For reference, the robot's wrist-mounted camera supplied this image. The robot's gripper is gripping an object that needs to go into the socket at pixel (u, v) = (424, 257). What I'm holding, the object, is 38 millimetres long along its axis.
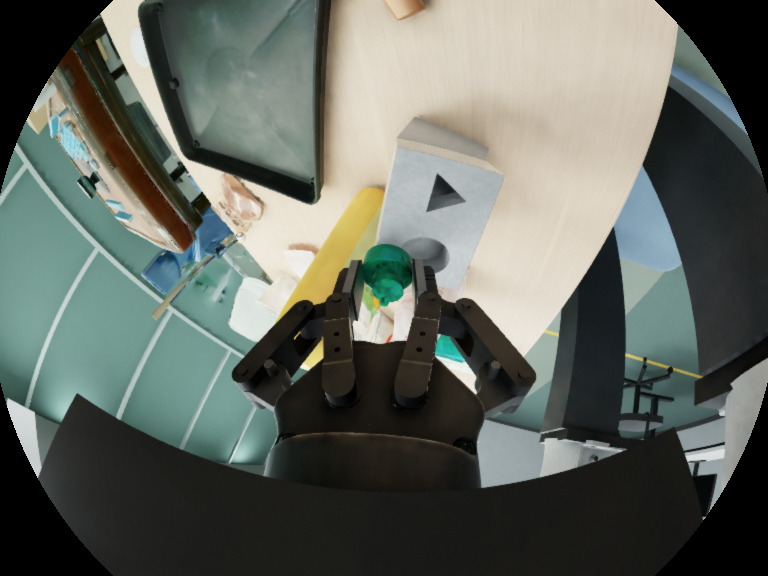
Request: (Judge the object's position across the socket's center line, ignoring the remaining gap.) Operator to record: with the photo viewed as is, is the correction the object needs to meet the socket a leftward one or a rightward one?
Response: Rightward
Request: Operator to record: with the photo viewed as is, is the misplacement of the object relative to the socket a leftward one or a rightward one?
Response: Leftward
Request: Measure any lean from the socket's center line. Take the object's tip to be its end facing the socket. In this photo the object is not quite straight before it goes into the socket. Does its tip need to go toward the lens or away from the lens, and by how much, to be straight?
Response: Toward the lens, 4°
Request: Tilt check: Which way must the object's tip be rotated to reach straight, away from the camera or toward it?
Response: The tip must be rotated 4° toward the camera.
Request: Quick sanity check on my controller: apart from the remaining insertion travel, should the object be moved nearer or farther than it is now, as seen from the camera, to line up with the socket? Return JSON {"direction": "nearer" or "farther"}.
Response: {"direction": "farther"}
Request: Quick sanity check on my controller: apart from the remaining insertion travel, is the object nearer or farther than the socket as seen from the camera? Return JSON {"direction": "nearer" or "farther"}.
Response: {"direction": "nearer"}
